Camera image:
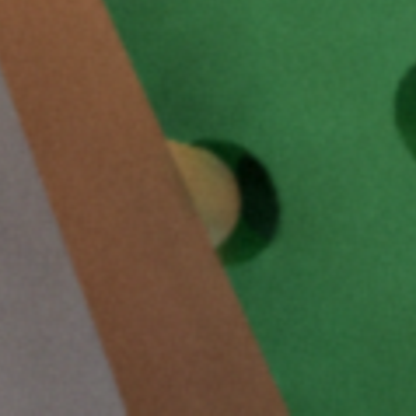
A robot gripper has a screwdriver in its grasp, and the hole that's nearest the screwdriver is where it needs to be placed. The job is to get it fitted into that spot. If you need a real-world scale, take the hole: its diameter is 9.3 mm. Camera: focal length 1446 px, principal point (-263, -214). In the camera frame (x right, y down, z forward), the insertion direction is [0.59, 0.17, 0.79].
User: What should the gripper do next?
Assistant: Swing the screwdriver's tail end 7.5° down in the image and 2.1° toward the camera, pivoting on its leading end. Shift the screwdriver 1.6 mm toward the camera. Then push it straight in.
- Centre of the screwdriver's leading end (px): (191, 199)
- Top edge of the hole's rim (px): (201, 139)
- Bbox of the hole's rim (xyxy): [156, 138, 279, 267]
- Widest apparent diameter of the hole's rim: 133 px
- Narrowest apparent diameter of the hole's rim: 117 px
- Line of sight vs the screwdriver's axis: 23.3°

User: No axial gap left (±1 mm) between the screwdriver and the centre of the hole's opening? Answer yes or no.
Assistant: Yes
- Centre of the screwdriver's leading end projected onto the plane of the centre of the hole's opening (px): (194, 198)
